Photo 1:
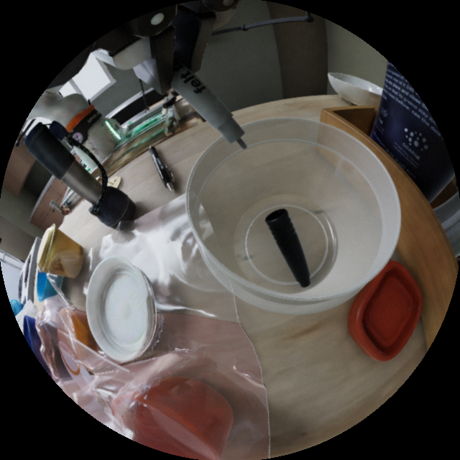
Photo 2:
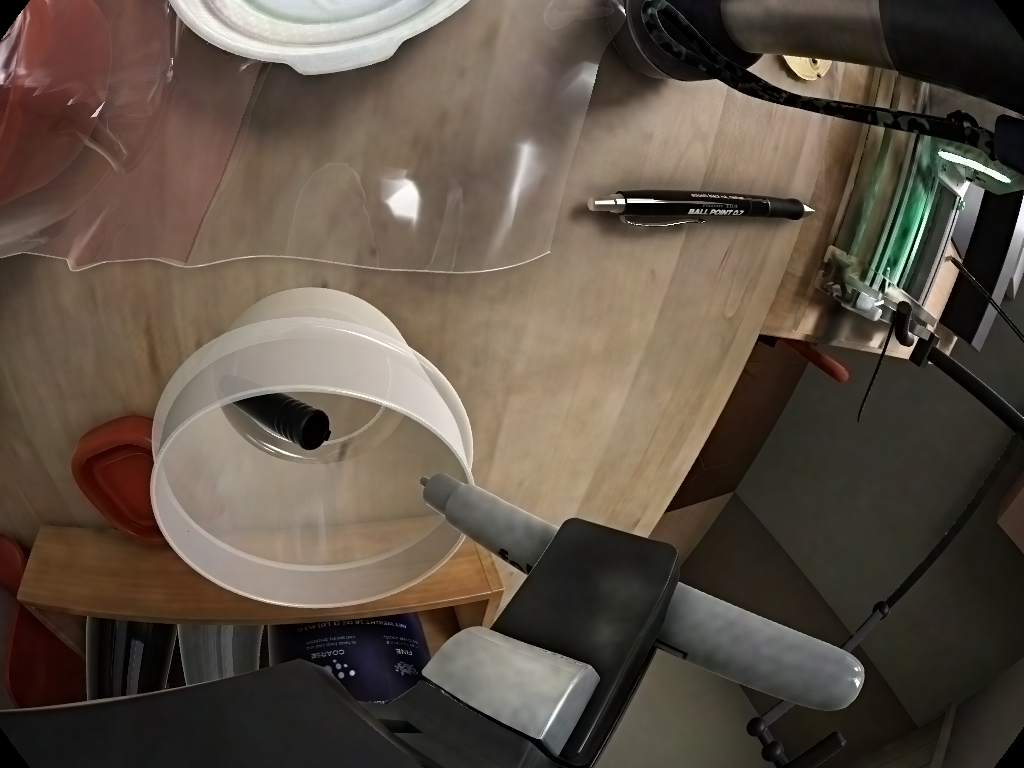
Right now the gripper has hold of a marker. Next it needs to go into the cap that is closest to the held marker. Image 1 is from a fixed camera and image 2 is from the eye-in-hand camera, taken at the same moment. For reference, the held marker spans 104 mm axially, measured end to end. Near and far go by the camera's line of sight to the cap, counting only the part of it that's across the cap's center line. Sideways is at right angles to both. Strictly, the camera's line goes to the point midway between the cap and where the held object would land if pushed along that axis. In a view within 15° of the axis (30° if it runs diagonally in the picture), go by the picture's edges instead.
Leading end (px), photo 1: [246, 148]
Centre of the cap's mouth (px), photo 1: [275, 214]
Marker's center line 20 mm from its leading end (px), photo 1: [219, 117]
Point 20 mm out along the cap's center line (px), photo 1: [256, 178]
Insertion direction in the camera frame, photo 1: [0.51, 0.82, 0.27]
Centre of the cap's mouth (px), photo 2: [315, 431]
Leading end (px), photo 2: [421, 479]
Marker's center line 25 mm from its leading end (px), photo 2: [487, 520]
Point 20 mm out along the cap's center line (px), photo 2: [366, 455]
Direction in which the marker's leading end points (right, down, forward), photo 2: [-0.72, -0.20, 0.67]
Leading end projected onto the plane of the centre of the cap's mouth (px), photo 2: [325, 435]
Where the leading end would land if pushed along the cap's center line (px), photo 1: [279, 209]
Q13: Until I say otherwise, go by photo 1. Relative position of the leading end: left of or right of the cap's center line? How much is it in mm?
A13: 2.8 mm right
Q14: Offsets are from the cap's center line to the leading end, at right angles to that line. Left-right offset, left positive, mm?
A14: -2.8 mm
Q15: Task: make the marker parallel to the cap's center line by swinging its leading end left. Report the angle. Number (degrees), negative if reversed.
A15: +7.0
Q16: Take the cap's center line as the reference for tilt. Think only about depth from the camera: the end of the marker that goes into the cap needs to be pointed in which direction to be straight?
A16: Toward the camera
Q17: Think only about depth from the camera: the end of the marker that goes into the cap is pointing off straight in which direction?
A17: Away from the camera
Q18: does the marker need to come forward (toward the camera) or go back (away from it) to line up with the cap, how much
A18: forward, 4.3 mm
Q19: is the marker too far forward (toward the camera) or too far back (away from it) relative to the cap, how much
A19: too far back, 4.3 mm
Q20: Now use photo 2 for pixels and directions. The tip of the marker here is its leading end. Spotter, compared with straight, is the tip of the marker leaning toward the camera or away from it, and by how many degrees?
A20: Away from the camera, 22.1°
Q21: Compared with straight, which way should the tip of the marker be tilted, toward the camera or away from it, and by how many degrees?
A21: Toward the camera, 22.1°
